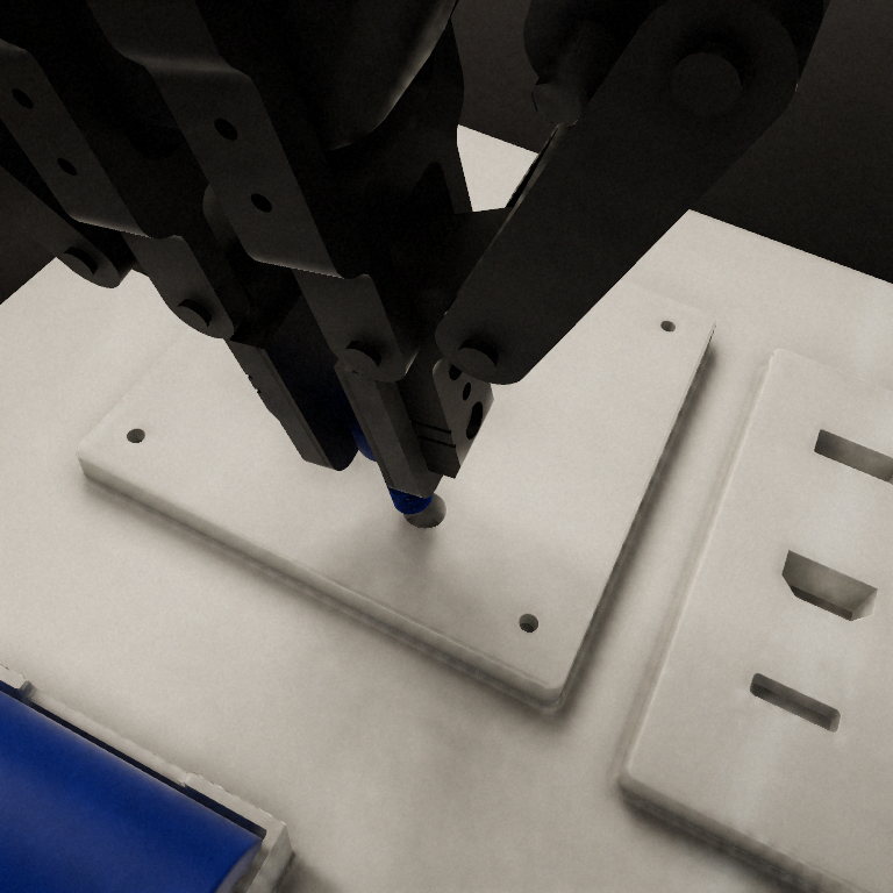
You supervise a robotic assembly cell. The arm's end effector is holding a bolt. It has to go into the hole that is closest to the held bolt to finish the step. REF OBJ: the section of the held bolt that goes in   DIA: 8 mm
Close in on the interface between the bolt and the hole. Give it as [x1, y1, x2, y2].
[340, 450, 460, 570]
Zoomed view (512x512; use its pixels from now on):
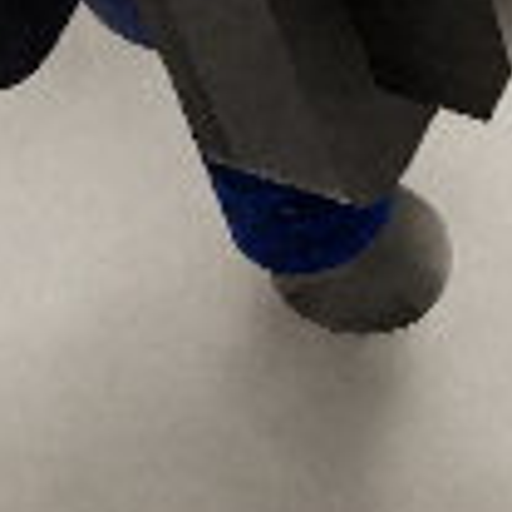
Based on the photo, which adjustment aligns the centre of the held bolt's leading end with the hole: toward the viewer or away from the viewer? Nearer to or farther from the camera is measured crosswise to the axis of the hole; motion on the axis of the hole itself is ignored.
away
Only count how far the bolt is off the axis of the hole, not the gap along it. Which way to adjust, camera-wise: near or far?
Far.
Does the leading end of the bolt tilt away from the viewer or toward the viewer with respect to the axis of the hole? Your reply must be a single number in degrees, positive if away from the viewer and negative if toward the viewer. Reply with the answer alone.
-1
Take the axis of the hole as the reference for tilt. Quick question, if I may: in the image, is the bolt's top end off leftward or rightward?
It is off 15° leftward.
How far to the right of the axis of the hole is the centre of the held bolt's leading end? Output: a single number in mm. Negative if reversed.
-2.5
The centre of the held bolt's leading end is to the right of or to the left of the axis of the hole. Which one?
left
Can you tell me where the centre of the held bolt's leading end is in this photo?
[312, 207]
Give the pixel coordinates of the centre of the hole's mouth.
[359, 252]
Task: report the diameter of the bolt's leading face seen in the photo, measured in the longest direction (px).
172 px
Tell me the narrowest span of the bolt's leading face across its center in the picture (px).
138 px
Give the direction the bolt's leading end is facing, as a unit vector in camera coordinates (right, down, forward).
[0.17, 0.61, 0.78]
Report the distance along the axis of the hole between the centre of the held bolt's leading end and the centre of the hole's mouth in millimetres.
4.9 mm
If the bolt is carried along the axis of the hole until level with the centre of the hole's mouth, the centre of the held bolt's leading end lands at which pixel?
[306, 262]
